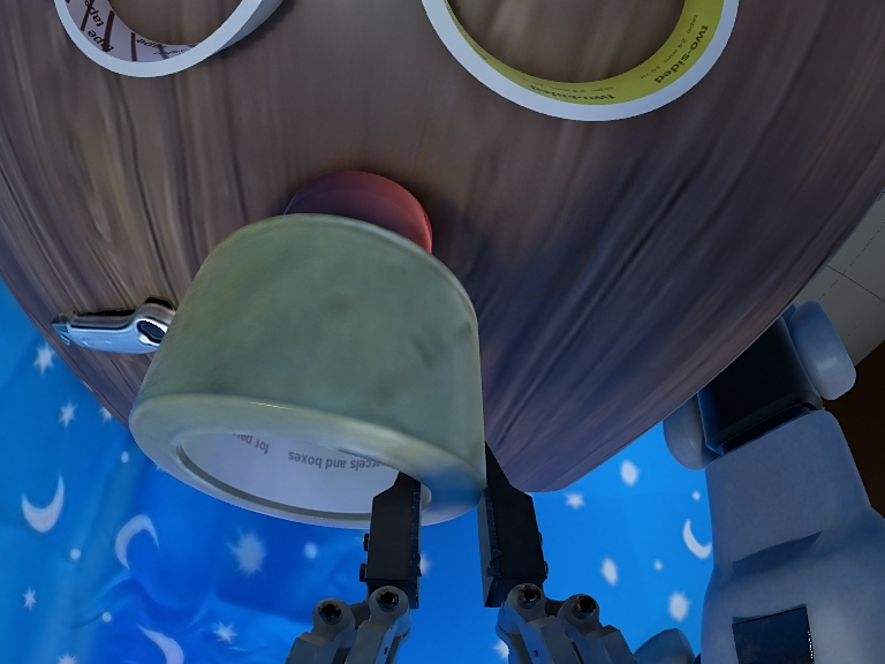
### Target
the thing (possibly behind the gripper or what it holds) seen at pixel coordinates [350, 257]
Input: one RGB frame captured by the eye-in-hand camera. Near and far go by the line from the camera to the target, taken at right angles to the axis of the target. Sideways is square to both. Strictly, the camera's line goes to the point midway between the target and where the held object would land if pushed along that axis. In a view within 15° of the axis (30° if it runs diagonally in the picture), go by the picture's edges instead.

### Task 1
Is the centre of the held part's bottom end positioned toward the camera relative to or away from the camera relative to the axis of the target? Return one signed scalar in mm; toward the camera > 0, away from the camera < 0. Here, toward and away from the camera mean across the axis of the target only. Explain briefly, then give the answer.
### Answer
Leading end at x=331, y=333, target at x=350, y=257
Gap along the axis ≈ 32.4 mm
Pushed straight on, it lands at x=346, y=276
Its miss has a component of 20.1 px away from the camera
Scale that way ≈ 1.62 px/mm
Offset = 20.1 / 1.62 = 12.4 mm
Final answer: -12.4
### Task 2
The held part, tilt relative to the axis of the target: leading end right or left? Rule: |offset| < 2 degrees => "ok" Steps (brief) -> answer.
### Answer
Leading end at x=331, y=333
50 mm back along its center line: x=308, y=450
If it were straight, that would be at x=306, y=451
The difference has a component of 1.1 px right
At about 2.97 px/mm, that's 1.1 / 2.97 = 0.4 mm
Its rear end leans asin(0.4 / 50) = 0° that way
Final answer: ok
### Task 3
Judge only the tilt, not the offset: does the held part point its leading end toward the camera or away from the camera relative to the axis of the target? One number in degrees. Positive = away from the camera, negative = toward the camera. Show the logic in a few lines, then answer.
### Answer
Leading end at x=331, y=333
50 mm back along its center line: x=308, y=450
If it were straight, that would be at x=306, y=451
The difference has a component of 1.5 px toward the camera
At about 0.94 px/mm, that's 1.5 / 0.94 = 1.6 mm
Its rear end leans asin(1.6 / 50) = 2° that way, so its leading end points away from the camera
Final answer: 2
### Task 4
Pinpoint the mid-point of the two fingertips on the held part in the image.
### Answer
x=450, y=439
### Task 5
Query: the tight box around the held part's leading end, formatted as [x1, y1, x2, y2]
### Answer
[198, 210, 477, 404]
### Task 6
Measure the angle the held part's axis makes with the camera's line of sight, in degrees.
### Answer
52 degrees
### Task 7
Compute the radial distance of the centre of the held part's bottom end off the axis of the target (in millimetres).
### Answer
12.4 mm
